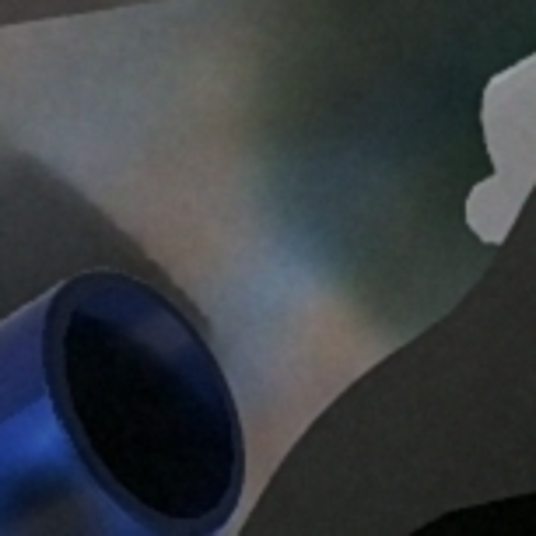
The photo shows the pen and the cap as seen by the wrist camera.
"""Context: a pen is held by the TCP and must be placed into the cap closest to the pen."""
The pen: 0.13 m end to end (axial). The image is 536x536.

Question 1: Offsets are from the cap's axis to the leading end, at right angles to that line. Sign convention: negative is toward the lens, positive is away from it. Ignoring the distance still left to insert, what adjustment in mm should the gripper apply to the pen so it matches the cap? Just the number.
-0.6
